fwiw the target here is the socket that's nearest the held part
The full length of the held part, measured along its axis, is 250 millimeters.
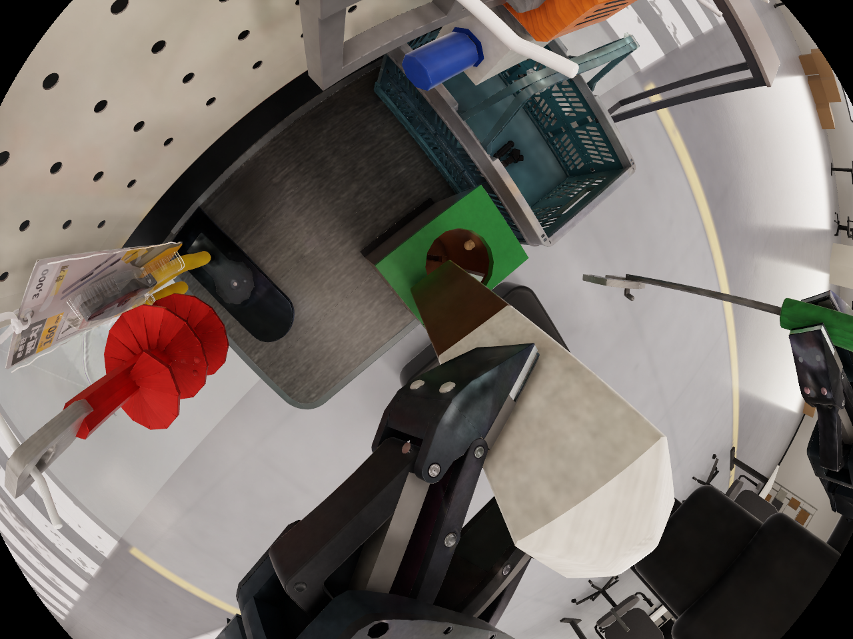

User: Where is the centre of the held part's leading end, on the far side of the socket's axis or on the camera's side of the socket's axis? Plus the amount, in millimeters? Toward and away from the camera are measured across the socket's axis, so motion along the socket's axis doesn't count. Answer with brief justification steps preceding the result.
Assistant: Leading end at [442, 291], socket at [460, 264]
Gap along the axis ≈ 12.0 mm
Pushed straight in, it lands at [438, 289]
Its miss has a component of 12.6 px towards the camera
Scale that way ≈ 1.03 px/mm
Offset = 12.6 / 1.03 = 12.2 mm
So: Camera's side, 12.2 mm
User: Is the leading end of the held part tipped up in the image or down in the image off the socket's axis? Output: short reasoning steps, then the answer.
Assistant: Leading end at [442, 291]
50 mm back along its center line: [455, 308]
If it were straight, that would be at [461, 301]
The difference has a component of 8.6 px down in the image
At about 1.35 px/mm, that's 8.6 / 1.35 = 6.4 mm
Its tail end leans asin(6.4 / 50) = 7° that way, so its leading end points up in the image
So: Up
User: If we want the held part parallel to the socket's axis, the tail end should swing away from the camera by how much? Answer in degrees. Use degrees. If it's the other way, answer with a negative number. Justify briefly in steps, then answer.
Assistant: Leading end at [442, 291]
50 mm back along its center line: [455, 308]
If it were straight, that would be at [461, 301]
The difference has a component of 3.3 px towards the camera
At about 1.26 px/mm, that's 3.3 / 1.26 = 2.6 mm
Its tail end leans asin(2.6 / 50) = 3° that way, so its leading end points away from the camera
So: +3
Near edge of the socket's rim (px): [427, 252]
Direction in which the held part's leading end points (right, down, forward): [-0.15, -0.33, 0.93]
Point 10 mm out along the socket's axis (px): [464, 265]
